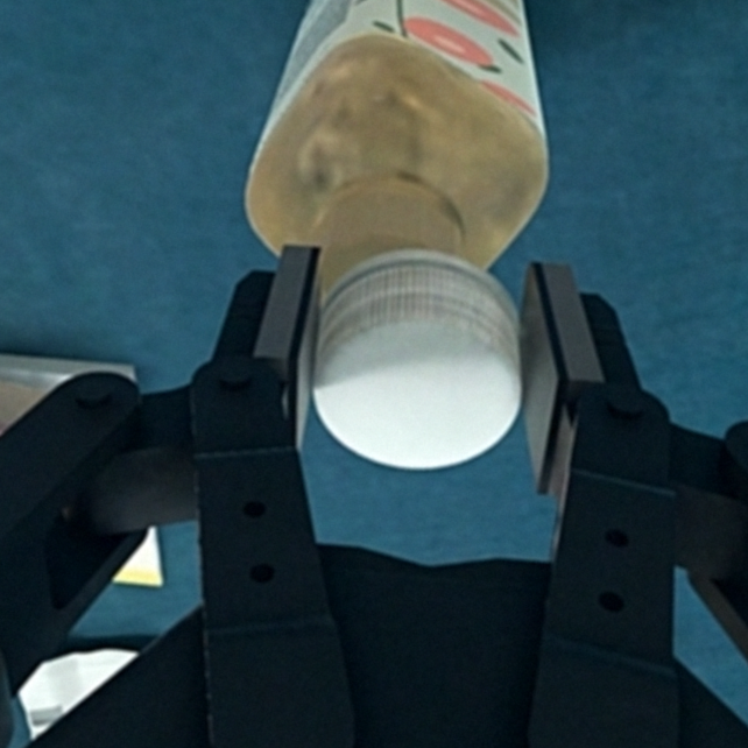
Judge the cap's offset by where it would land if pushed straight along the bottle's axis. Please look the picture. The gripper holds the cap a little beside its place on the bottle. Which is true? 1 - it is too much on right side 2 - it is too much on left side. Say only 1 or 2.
1
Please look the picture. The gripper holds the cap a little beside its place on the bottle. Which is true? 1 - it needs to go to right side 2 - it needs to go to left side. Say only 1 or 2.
2
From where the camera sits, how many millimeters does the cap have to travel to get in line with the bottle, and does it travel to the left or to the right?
7 mm, to the left
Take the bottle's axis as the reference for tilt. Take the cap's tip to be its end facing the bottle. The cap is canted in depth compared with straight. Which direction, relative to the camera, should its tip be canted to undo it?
Away from the camera
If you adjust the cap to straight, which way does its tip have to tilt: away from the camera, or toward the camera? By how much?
Away from the camera, 2 degrees
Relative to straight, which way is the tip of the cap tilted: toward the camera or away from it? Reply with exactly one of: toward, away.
toward
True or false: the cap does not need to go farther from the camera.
True
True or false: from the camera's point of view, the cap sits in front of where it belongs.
False
